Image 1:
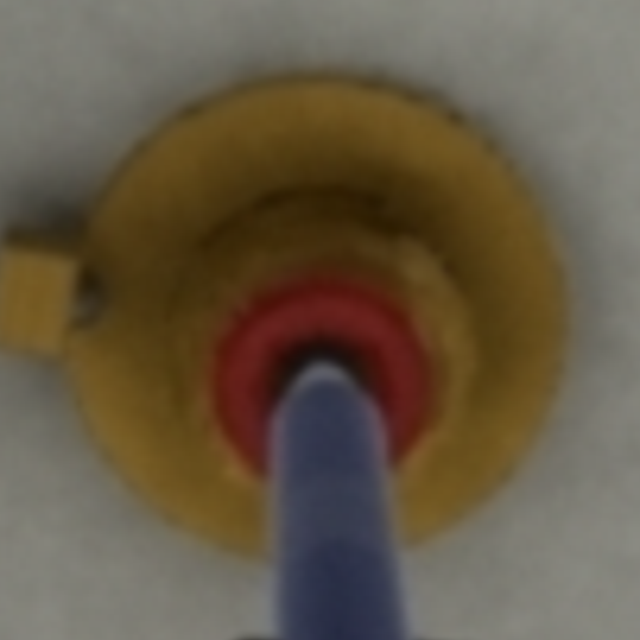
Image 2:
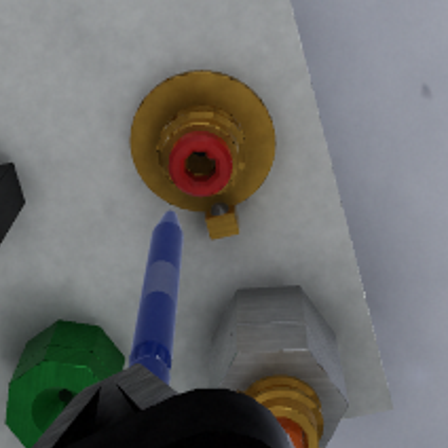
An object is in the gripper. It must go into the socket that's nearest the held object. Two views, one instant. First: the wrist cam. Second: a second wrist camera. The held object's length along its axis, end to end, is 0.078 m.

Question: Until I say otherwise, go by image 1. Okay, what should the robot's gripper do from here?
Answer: Shift the object 7.3 mm to the far side. Then slide it straight in.
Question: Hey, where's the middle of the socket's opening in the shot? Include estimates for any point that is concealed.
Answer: (323, 392)
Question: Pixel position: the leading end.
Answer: (323, 385)
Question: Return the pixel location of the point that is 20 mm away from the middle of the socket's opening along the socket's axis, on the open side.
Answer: (331, 469)
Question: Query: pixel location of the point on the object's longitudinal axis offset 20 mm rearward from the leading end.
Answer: (330, 477)
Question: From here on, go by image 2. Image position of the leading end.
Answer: (170, 216)
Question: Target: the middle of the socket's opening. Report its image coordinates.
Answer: (199, 167)
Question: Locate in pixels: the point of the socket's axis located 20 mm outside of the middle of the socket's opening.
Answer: (196, 199)
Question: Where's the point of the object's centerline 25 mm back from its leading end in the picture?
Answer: (163, 267)
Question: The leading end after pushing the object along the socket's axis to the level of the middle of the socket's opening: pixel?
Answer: (177, 179)
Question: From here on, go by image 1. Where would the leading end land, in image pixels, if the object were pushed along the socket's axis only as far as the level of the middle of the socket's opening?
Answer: (315, 305)
